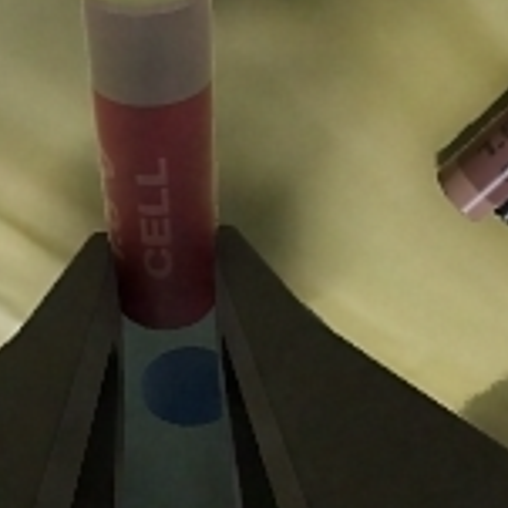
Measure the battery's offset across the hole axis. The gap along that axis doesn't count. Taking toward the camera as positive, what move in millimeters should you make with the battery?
-3 mm

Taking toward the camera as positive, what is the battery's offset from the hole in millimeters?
3 mm

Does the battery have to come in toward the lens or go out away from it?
out

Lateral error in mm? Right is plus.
-3 mm
